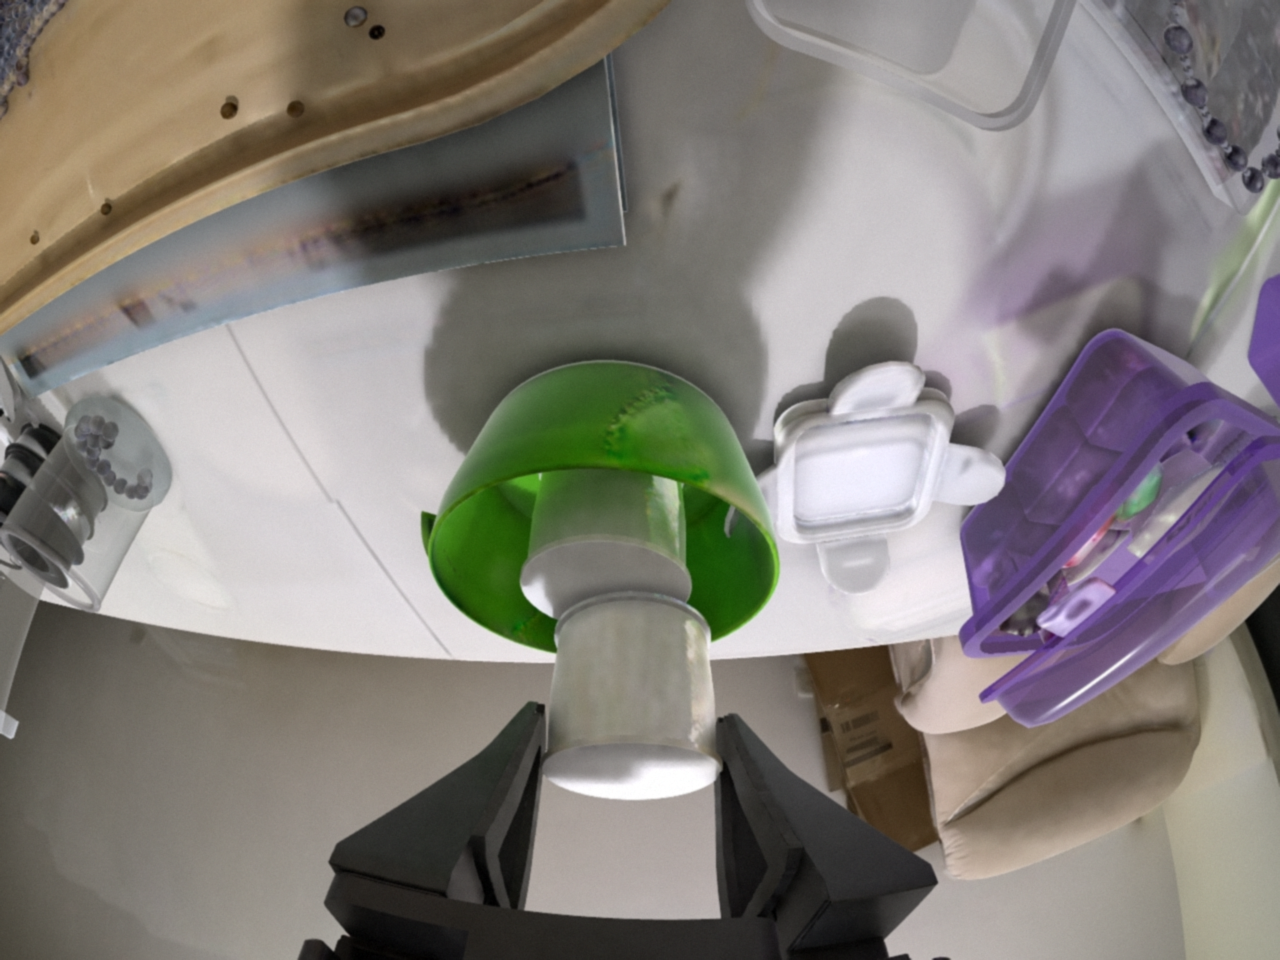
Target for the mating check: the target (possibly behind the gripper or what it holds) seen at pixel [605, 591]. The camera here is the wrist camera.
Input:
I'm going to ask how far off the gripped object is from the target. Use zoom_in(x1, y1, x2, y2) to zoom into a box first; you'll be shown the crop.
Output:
zoom_in(500, 470, 840, 810)
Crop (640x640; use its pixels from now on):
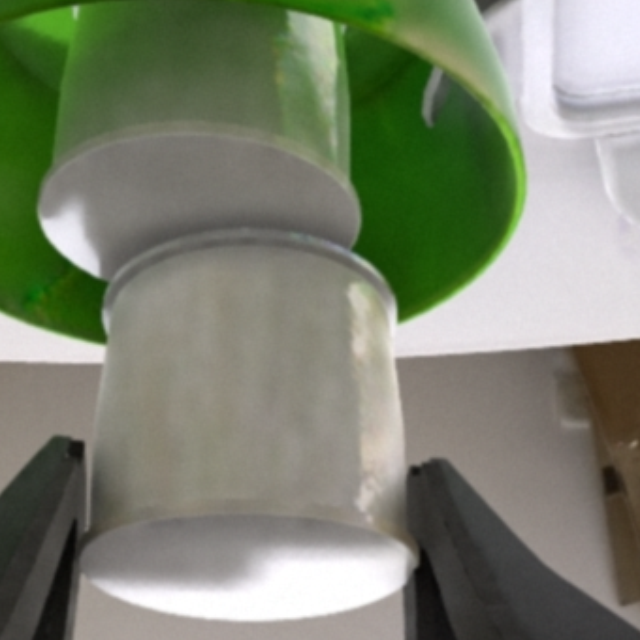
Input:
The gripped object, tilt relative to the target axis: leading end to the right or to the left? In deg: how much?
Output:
0 degrees
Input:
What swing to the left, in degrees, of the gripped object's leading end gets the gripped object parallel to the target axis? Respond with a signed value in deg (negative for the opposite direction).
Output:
0
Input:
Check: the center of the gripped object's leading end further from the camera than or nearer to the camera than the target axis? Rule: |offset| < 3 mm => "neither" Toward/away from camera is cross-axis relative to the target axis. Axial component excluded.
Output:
further
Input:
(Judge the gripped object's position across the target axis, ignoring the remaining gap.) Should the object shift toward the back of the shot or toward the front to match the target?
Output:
Toward the front
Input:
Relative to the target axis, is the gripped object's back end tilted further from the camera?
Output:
no
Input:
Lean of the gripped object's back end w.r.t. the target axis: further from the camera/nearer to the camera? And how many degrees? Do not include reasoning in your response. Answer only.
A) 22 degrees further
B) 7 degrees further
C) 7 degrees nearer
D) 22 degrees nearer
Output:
C
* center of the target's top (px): (197, 228)
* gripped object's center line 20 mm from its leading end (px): (248, 422)
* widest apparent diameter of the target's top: 323 px
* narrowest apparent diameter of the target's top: 169 px
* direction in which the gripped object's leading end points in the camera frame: [0.00, -0.65, 0.76]
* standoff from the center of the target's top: 3.9 mm
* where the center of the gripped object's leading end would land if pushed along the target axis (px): (250, 295)
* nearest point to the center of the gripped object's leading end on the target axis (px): (196, 250)
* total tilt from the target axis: 7 degrees
